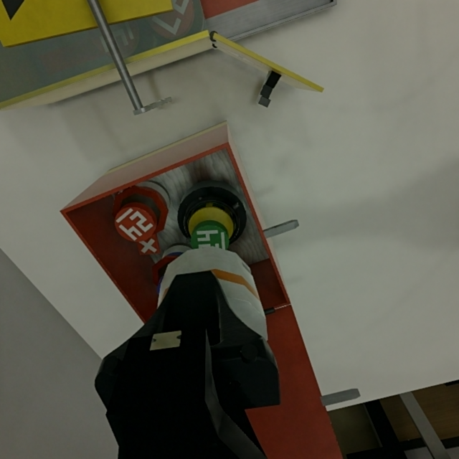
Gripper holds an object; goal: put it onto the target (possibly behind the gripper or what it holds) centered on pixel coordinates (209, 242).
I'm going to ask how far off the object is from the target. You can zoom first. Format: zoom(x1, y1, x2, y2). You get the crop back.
zoom(80, 230, 250, 400)
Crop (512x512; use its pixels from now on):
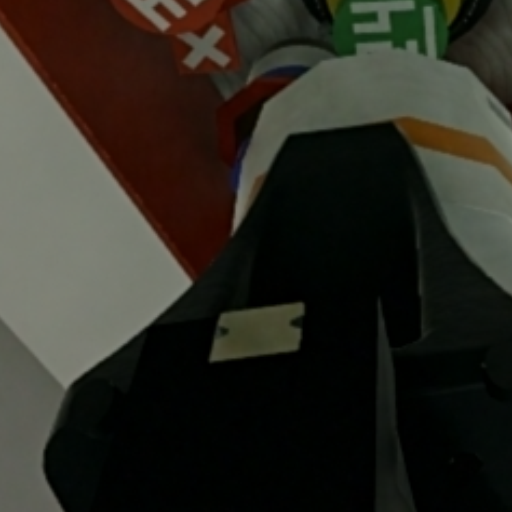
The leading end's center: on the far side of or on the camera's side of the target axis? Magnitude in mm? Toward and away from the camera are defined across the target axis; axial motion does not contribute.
4.1 mm to the far side
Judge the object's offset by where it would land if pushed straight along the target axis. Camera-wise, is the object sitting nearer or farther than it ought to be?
farther
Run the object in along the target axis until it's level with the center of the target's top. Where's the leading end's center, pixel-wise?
(391, 48)
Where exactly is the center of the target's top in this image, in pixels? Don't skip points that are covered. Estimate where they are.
(390, 36)
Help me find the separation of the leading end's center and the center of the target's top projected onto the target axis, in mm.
51.8
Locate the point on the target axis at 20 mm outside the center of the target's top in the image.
(387, 75)
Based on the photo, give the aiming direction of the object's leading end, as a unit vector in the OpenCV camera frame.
[-0.12, -0.46, 0.88]
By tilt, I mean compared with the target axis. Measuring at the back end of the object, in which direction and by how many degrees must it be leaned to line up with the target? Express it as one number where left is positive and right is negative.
+6°
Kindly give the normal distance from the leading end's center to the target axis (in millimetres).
4.1
